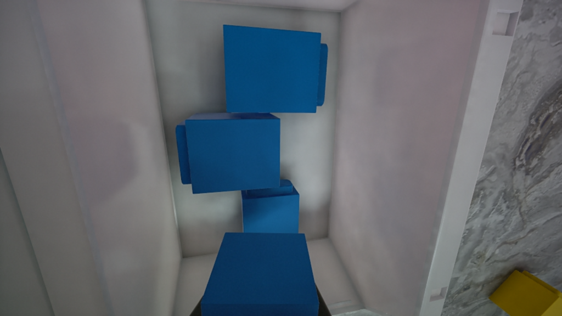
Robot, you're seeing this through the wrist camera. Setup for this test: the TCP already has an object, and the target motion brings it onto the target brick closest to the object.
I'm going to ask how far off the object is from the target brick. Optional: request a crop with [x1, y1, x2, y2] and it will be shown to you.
[130, 106, 340, 316]
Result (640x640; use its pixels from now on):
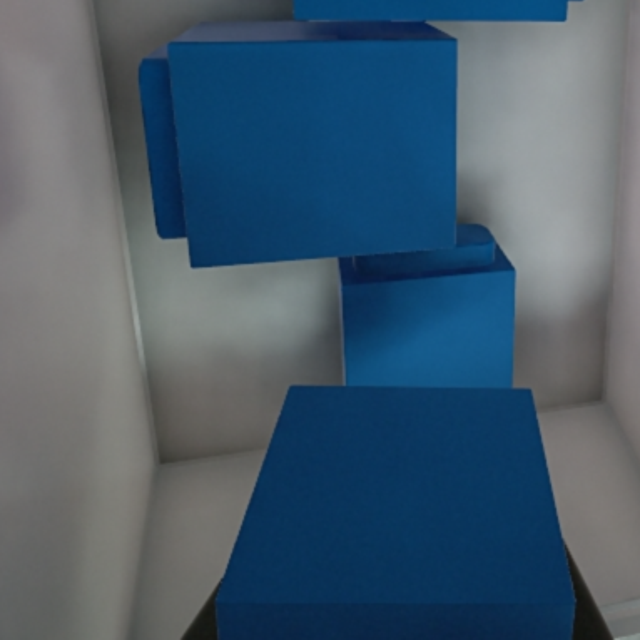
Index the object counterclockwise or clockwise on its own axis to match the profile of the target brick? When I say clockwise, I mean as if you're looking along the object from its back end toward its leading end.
counterclockwise
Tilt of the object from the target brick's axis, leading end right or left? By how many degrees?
right, 11 deg
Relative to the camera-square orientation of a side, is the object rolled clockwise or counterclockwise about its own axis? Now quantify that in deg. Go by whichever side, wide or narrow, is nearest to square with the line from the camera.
counterclockwise, 2 deg
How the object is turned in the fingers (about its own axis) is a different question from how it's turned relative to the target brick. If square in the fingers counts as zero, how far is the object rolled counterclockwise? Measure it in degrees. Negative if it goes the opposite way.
-2
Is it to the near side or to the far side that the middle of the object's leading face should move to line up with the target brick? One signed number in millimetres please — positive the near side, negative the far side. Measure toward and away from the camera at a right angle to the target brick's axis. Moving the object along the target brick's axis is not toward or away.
-2.5
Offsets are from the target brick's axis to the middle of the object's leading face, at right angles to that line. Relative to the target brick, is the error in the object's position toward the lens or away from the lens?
Toward the lens
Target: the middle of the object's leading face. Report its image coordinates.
(409, 505)
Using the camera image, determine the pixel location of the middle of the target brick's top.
(431, 371)
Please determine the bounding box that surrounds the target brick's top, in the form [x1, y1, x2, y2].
[340, 268, 517, 471]
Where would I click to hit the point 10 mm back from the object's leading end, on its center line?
(405, 565)
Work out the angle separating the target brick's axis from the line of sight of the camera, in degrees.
34 deg
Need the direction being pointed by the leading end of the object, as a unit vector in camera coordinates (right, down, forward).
[-0.03, -0.29, 0.96]
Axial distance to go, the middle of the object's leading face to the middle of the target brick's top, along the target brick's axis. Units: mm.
32.8 mm
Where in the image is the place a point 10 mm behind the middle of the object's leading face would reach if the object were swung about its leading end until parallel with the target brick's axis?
(420, 563)
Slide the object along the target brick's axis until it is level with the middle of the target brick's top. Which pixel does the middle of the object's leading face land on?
(383, 373)
